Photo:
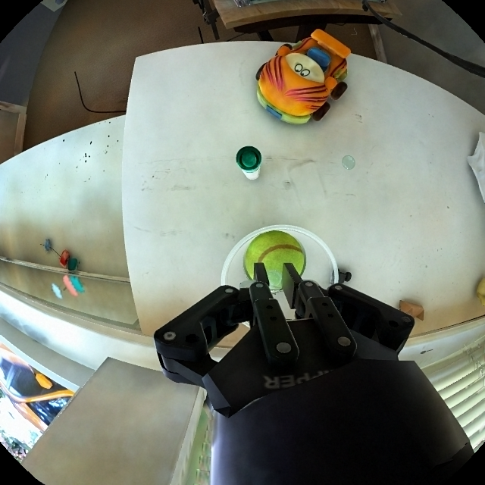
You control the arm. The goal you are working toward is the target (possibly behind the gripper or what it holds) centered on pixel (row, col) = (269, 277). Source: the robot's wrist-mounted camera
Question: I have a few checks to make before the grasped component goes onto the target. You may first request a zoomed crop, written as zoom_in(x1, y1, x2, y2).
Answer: zoom_in(220, 240, 320, 340)
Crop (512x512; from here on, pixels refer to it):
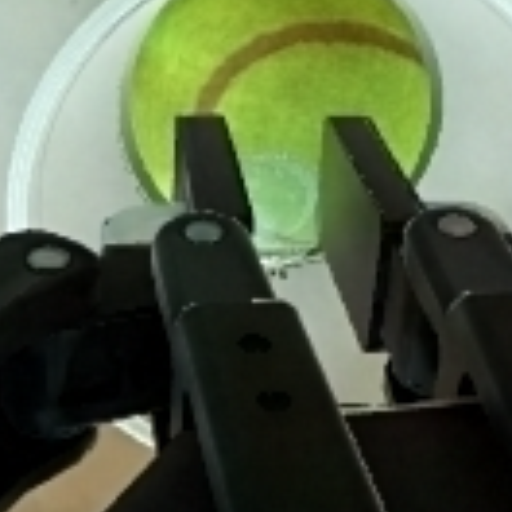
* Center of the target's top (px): [293, 150]
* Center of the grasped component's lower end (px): [263, 202]
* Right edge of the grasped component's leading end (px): [323, 187]
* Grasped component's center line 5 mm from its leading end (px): [268, 217]
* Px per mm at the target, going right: 5.3
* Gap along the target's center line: 28.0 mm
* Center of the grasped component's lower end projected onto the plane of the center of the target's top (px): [254, 144]
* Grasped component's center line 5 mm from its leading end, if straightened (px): [265, 214]
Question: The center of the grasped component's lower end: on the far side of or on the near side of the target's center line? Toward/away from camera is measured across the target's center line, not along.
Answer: Near side
